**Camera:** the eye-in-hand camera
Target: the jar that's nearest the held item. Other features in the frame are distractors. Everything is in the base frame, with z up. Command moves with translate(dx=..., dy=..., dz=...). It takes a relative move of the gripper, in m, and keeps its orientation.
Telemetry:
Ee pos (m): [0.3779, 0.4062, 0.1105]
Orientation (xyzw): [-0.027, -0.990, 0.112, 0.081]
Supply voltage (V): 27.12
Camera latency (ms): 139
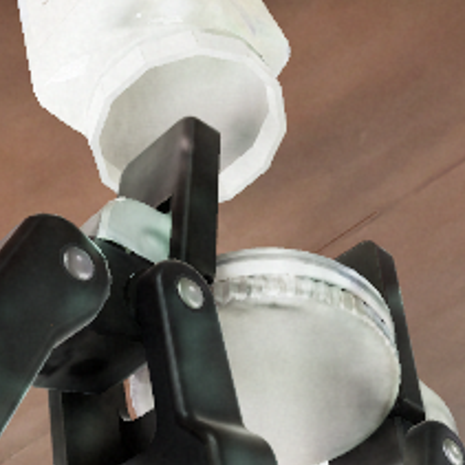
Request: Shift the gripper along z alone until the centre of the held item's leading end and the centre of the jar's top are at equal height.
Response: translate(dx=0.0000, dy=0.0000, dz=-0.0394)
